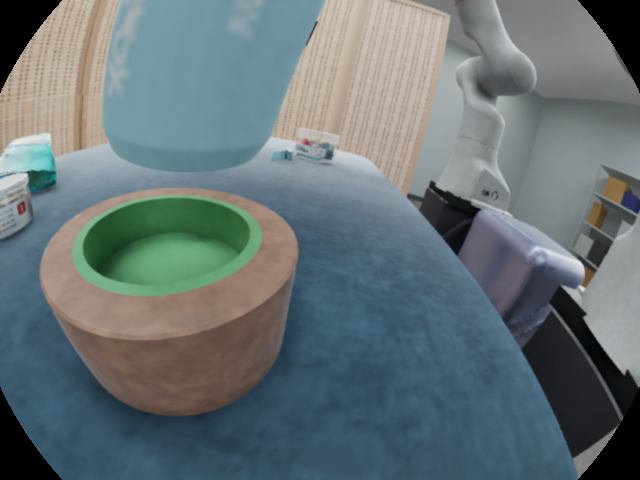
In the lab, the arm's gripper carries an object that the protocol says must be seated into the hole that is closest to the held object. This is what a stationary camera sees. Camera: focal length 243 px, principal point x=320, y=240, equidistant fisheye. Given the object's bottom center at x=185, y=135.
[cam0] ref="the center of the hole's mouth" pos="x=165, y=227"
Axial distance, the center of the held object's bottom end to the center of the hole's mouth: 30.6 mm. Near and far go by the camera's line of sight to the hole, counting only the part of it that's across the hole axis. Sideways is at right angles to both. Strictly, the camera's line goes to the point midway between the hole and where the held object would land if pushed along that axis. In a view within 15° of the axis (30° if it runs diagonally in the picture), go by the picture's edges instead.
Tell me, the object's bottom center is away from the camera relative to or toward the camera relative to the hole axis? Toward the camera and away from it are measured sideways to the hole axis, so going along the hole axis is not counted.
Away

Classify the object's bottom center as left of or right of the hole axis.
Right

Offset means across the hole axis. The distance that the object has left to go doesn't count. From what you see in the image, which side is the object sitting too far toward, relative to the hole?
The right
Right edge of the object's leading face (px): x=257, y=141
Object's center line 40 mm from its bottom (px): x=216, y=12

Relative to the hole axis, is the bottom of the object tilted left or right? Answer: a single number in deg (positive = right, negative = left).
-2

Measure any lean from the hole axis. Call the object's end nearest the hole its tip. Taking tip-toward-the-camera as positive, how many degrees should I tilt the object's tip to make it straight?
15 degrees

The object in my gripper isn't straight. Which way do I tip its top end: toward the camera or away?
Away from the camera.
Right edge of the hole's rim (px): x=246, y=221
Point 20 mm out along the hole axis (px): x=163, y=170
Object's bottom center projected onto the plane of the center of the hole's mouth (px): x=183, y=221
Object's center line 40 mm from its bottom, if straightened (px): x=207, y=19
